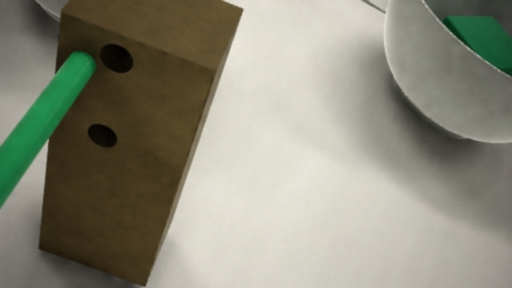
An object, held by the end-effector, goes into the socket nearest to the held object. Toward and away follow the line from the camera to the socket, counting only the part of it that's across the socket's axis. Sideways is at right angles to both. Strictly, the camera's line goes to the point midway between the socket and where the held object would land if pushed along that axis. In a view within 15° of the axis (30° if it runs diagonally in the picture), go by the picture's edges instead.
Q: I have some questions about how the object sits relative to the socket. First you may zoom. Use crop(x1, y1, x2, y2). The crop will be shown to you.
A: crop(20, 0, 160, 140)
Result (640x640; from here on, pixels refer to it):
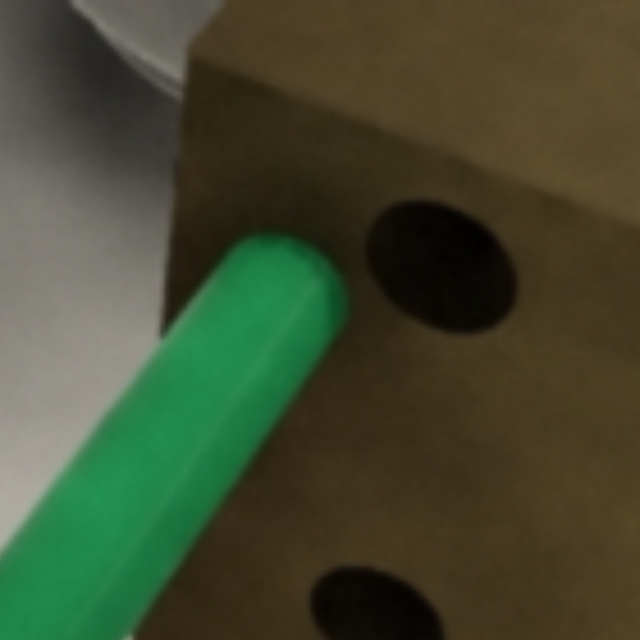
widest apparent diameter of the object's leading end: 135 px
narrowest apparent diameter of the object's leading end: 101 px
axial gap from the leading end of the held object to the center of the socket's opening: 3.4 mm
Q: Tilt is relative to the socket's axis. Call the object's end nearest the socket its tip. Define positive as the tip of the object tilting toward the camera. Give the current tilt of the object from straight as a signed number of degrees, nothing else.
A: -5.8
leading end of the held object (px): [284, 291]
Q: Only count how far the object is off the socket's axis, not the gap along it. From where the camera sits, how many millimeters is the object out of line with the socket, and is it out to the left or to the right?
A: 6.9 mm, to the left
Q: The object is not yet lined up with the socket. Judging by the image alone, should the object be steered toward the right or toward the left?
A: Toward the right
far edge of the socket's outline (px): [406, 316]
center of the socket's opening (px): [441, 268]
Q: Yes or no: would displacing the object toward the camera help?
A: Yes
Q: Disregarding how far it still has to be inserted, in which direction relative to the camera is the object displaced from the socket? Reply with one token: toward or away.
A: away
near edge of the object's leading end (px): [313, 248]
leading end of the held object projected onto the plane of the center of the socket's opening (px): [306, 261]
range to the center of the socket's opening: 18.3 cm
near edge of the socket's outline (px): [477, 218]
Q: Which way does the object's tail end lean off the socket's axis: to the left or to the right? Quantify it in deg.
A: 0.7° right
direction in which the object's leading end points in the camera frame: [0.13, -0.60, 0.79]
